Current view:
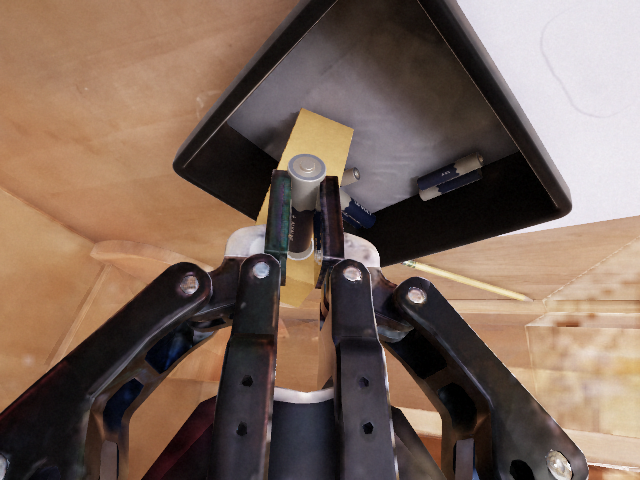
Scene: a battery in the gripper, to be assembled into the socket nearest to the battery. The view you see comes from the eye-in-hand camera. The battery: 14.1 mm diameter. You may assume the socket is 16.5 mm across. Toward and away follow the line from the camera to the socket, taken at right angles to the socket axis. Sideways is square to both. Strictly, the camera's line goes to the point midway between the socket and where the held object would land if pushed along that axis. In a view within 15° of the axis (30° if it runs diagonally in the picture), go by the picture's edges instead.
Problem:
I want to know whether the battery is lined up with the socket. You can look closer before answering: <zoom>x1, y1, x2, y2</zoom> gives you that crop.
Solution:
<zoom>260, 160, 370, 270</zoom>
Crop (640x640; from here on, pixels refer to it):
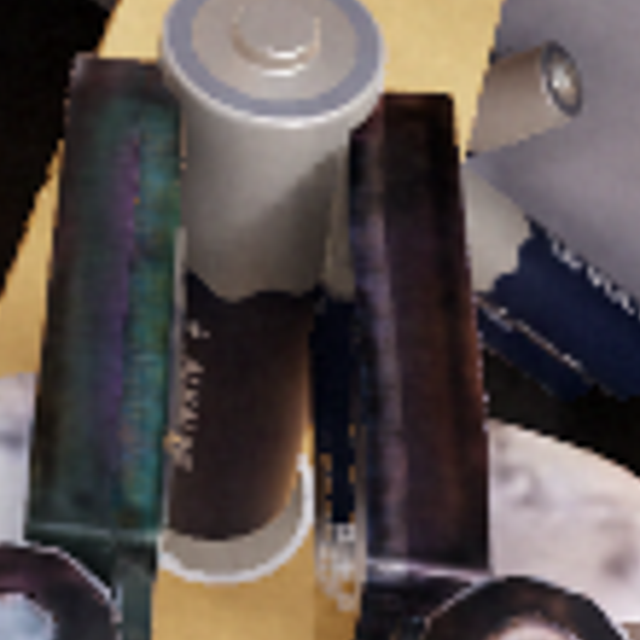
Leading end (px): (211, 470)
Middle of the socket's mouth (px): (210, 485)
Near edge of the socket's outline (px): (171, 563)
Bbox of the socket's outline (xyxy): [113, 399, 304, 574]
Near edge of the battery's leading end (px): (177, 537)
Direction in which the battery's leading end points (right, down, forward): [-0.14, 0.54, 0.83]
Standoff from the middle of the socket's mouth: 2.4 mm
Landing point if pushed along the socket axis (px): (204, 483)
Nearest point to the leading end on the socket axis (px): (217, 472)

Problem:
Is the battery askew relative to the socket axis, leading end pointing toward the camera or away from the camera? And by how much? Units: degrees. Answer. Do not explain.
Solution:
1° toward

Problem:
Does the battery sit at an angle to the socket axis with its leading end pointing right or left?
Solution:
Right

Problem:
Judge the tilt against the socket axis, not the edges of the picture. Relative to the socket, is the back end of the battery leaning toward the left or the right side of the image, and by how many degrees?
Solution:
Toward the left side, 10 degrees
